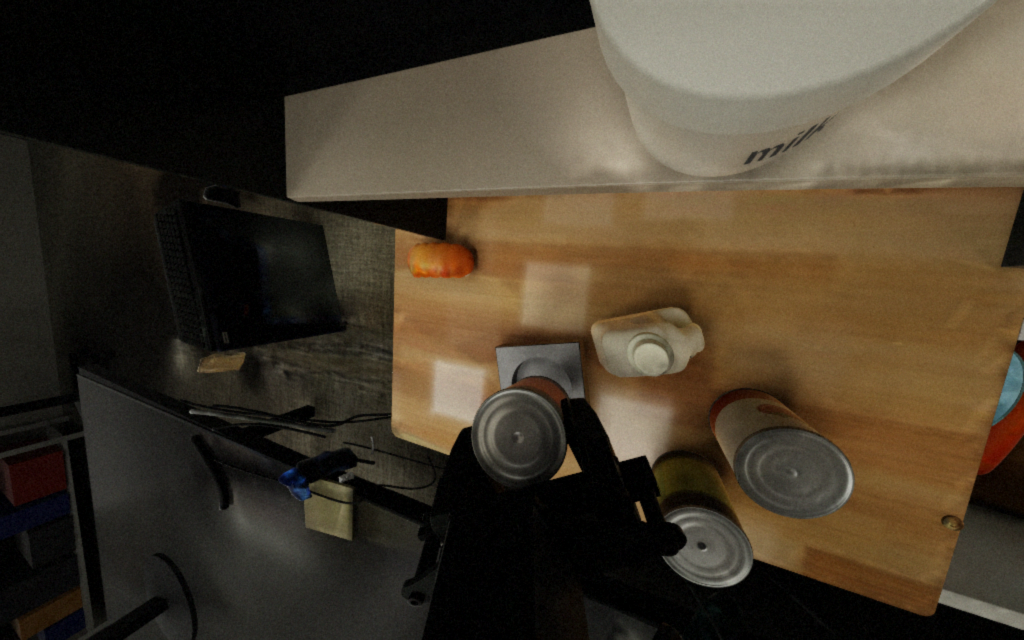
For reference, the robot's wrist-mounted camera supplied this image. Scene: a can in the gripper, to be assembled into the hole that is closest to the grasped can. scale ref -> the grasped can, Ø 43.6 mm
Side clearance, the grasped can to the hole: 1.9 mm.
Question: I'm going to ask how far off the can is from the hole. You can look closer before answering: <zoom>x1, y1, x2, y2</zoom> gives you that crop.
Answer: <zoom>440, 320, 610, 490</zoom>
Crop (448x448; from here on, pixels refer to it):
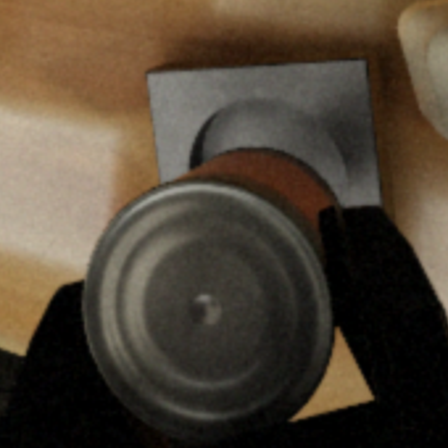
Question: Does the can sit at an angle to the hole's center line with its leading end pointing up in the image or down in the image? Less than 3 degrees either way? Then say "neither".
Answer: down
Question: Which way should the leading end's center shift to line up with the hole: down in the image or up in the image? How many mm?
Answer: up, 1.8 mm
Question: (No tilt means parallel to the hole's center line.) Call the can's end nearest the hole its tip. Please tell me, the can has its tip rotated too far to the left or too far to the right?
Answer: Too far to the left.
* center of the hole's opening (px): (264, 179)
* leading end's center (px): (257, 237)
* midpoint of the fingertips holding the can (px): (238, 288)
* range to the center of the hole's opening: 23.6 cm
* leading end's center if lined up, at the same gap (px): (221, 224)
